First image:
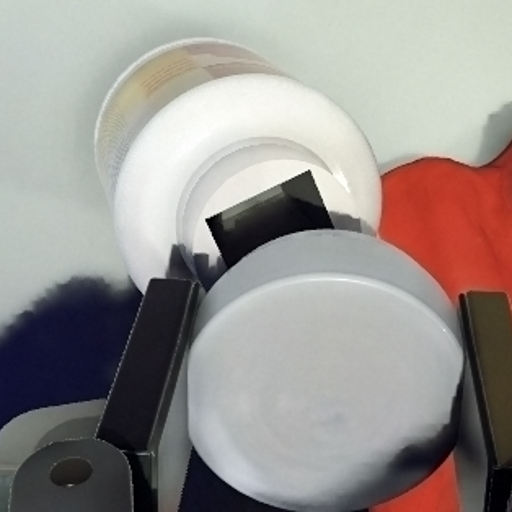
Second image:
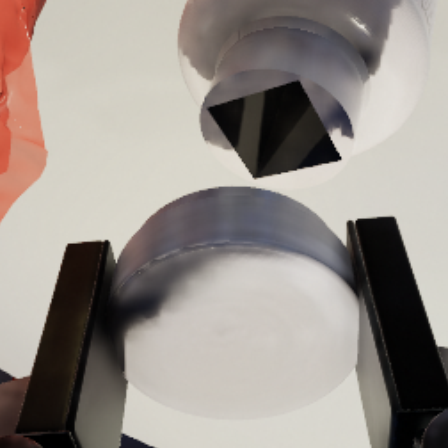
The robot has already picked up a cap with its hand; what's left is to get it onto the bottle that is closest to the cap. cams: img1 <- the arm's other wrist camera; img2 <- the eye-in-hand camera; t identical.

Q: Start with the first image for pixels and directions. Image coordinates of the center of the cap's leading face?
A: (327, 335)

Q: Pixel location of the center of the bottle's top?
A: (279, 243)

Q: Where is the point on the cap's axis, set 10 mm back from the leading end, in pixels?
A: (326, 377)

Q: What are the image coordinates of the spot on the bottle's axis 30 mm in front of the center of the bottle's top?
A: (324, 302)

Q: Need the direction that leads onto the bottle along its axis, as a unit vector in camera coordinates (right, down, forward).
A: [-0.33, -0.20, 0.92]

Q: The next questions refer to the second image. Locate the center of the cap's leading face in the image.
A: (233, 274)

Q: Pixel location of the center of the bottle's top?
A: (274, 134)

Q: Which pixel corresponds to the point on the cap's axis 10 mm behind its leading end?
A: (233, 317)

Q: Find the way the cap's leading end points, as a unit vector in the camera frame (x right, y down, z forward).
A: [0.04, -0.66, 0.75]

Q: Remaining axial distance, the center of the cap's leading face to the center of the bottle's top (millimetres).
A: 38 mm

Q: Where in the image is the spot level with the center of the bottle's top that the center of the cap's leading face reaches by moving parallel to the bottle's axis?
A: (282, 126)

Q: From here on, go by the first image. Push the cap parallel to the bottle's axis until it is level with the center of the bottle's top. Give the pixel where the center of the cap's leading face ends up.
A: (270, 255)

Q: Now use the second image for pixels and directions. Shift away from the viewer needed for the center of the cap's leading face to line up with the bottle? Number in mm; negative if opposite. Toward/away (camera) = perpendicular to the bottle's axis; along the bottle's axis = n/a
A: 3

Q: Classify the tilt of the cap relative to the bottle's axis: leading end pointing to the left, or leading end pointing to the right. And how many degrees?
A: left, 12°

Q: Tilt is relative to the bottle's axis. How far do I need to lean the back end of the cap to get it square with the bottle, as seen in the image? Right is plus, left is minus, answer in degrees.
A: -12°

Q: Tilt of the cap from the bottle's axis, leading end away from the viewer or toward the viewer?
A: away

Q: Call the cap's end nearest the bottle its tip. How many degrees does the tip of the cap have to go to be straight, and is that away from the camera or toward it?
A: 16°, toward the camera

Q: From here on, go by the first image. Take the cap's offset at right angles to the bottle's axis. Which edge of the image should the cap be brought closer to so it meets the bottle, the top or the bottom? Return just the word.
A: top

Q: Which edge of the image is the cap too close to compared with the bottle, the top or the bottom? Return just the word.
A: bottom

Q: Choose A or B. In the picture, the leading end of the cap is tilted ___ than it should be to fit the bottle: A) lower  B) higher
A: B

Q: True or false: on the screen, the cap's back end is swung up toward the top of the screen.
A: False
